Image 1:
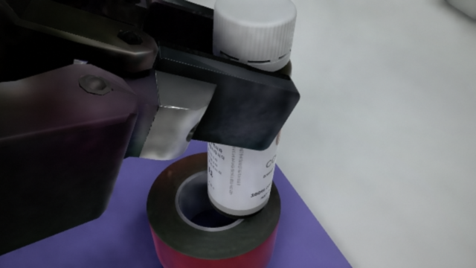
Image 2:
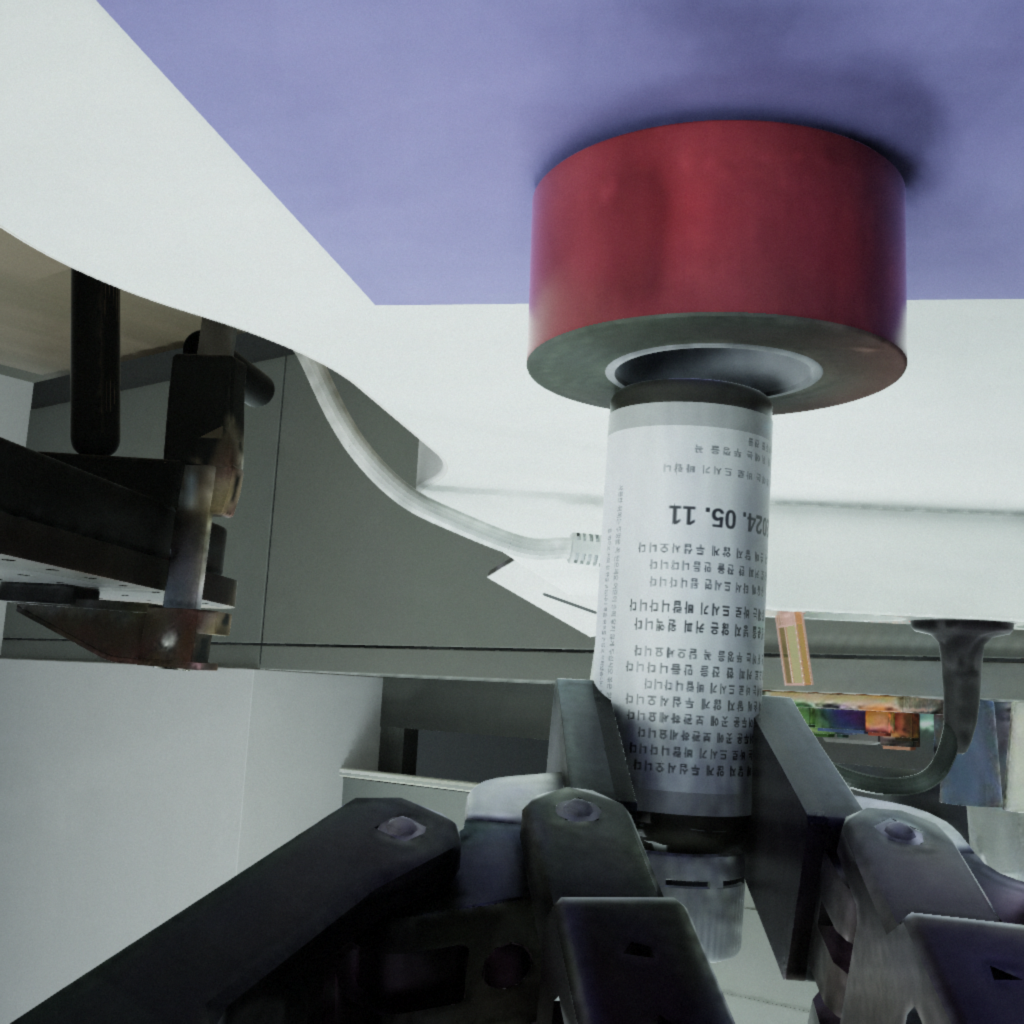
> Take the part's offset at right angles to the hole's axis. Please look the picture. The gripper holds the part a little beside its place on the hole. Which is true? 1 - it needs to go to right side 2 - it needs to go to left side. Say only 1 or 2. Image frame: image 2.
1
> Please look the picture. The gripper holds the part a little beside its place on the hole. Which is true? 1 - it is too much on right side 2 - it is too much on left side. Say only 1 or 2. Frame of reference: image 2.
2
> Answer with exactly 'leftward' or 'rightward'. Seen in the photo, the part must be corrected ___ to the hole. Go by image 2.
rightward
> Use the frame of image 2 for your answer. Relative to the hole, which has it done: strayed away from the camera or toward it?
away
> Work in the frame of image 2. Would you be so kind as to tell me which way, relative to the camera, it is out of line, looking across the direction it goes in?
Away from the camera
